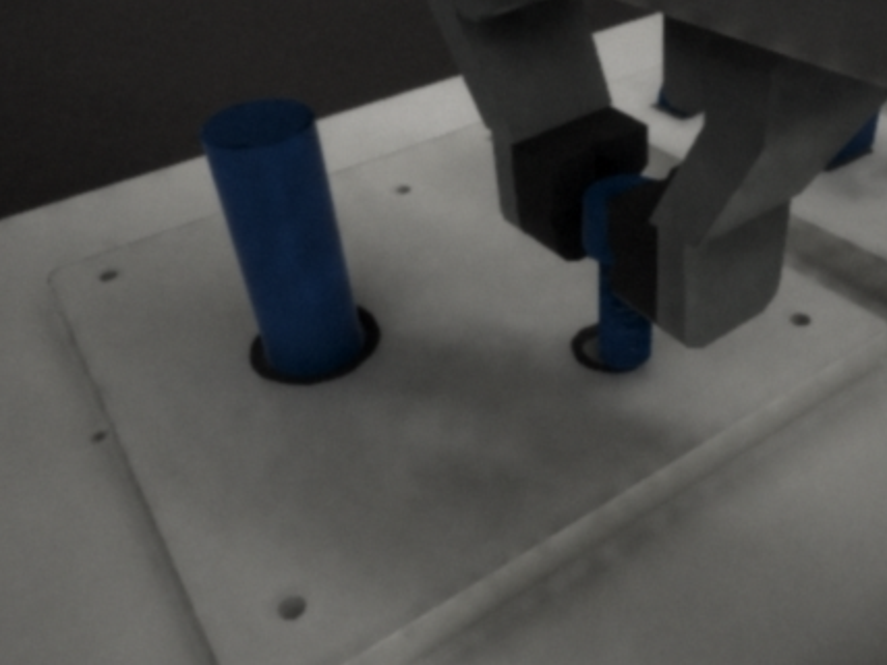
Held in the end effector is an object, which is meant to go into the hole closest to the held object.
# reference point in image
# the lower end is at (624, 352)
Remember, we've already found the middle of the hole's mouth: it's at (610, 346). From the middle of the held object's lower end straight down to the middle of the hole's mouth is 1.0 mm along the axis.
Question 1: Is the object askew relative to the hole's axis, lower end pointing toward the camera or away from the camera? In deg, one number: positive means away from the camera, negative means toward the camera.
0
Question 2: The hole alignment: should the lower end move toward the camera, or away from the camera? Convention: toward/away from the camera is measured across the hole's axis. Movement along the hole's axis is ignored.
away
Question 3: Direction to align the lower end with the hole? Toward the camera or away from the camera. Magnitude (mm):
away, 2.6 mm
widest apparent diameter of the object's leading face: 52 px
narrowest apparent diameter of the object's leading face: 33 px
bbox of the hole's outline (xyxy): [583, 329, 638, 364]
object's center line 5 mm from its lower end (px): (625, 328)
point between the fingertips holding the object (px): (629, 271)
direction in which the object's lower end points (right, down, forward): [0.07, 0.81, 0.58]
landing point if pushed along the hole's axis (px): (624, 357)
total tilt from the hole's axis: 0°
